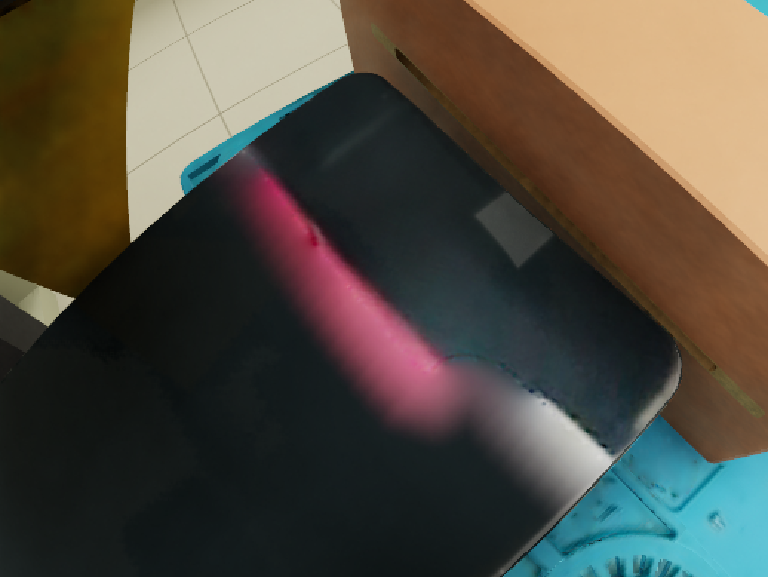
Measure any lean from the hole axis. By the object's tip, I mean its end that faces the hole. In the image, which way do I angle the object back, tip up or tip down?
Tip down
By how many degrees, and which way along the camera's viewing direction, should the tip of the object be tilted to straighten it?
2° away from the camera
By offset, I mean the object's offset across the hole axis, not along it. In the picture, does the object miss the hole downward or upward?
It misses upward in the picture.
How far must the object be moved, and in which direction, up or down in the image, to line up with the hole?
1.2 mm down
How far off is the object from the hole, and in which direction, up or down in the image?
1.2 mm up
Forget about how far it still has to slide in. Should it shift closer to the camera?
Yes
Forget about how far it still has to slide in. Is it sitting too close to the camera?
No
